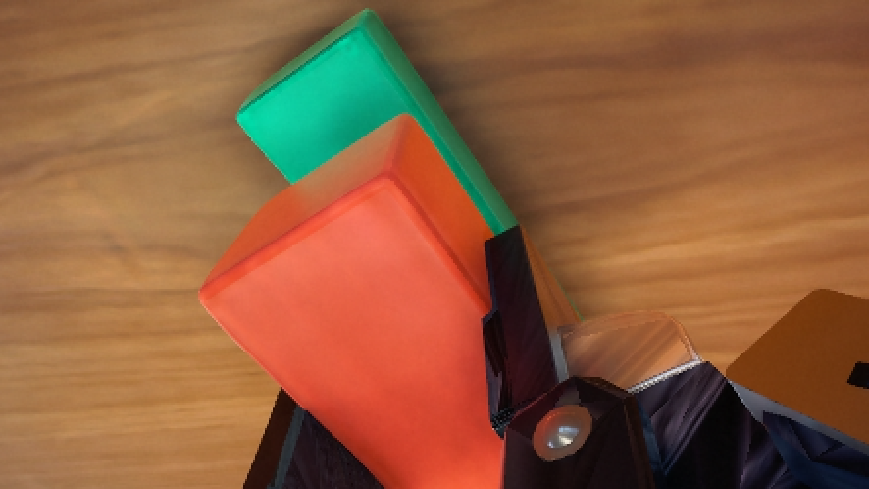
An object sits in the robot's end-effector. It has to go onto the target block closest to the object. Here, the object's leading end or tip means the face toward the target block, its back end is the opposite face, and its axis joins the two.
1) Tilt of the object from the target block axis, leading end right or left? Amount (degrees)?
Left, 1°
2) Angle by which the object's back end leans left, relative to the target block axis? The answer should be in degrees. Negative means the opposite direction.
-1
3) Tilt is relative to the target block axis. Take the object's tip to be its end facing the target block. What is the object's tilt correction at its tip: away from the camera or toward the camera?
The tip needs 10° toward the camera.
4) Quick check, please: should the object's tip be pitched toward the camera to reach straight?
Yes
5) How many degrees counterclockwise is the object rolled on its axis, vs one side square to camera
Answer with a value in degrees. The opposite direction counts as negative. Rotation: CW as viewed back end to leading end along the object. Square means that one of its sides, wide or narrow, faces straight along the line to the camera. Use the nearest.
+36
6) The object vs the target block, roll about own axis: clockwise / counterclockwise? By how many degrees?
0°
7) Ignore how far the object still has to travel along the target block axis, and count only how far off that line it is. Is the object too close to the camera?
Yes.
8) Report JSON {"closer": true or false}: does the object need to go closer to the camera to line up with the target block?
{"closer": false}
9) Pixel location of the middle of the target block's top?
(443, 265)
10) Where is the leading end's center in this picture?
(440, 300)
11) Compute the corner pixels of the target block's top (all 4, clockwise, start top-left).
(227, 118), (359, 23), (604, 374), (495, 414)
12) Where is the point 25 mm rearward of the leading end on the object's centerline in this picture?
(436, 395)
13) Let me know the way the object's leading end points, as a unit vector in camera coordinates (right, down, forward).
[0.00, -0.48, 0.88]
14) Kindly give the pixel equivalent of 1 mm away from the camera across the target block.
4.0
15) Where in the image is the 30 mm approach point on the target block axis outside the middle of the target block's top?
(433, 376)
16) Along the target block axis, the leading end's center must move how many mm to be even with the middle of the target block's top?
17.6 mm
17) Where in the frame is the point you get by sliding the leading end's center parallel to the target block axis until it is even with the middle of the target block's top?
(446, 242)
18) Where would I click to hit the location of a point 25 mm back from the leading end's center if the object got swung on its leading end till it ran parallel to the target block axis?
(429, 417)
